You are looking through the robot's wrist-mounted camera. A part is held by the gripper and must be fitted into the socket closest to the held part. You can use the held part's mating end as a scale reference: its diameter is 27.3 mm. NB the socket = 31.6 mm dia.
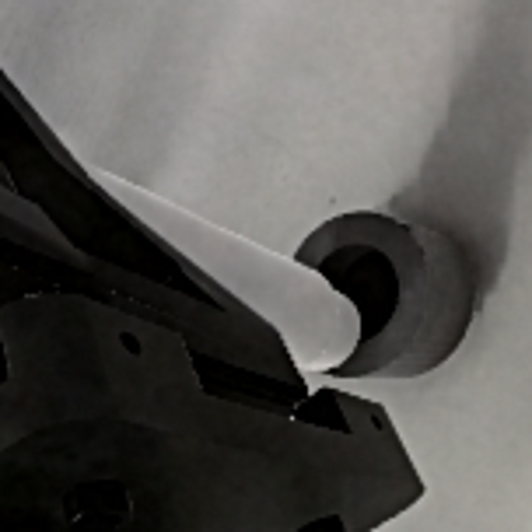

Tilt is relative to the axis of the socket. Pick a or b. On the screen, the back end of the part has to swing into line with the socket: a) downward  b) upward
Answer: a
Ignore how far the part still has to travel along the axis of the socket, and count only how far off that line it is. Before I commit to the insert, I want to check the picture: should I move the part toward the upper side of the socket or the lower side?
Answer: Move it toward the upper side in the picture.
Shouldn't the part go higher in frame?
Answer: Yes
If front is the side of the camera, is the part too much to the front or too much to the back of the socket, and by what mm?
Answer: Too much to the back, 4.0 mm.
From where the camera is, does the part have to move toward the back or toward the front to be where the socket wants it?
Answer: front
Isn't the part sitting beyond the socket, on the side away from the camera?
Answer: Yes
